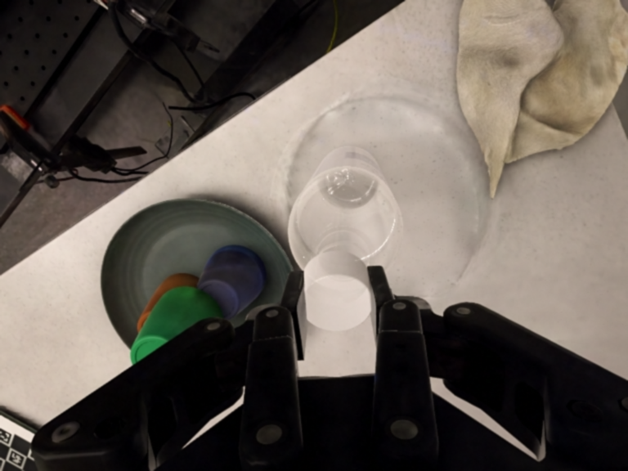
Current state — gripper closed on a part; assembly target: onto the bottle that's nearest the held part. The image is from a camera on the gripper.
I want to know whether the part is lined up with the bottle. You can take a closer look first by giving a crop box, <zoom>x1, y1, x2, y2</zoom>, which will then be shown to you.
<zoom>260, 180, 420, 340</zoom>
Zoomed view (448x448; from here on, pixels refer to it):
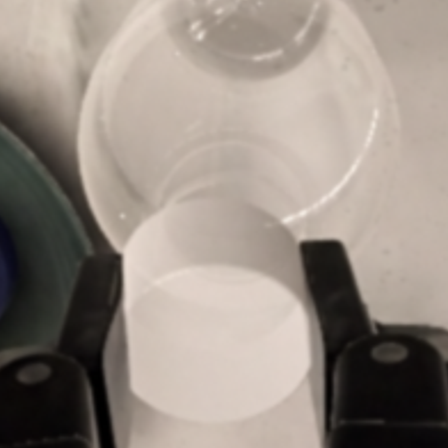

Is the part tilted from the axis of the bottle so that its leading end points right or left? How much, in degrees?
left, 5°

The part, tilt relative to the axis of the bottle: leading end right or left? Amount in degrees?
left, 5°

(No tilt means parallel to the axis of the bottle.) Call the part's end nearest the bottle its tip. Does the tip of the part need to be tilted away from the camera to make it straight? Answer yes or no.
yes
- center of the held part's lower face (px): [211, 277]
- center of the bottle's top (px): [232, 219]
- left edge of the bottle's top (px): [141, 210]
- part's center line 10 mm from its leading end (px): [213, 316]
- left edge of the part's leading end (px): [118, 272]
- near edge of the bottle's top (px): [240, 131]
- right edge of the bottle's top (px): [324, 228]
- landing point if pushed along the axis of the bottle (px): [218, 218]
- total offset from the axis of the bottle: 3 mm
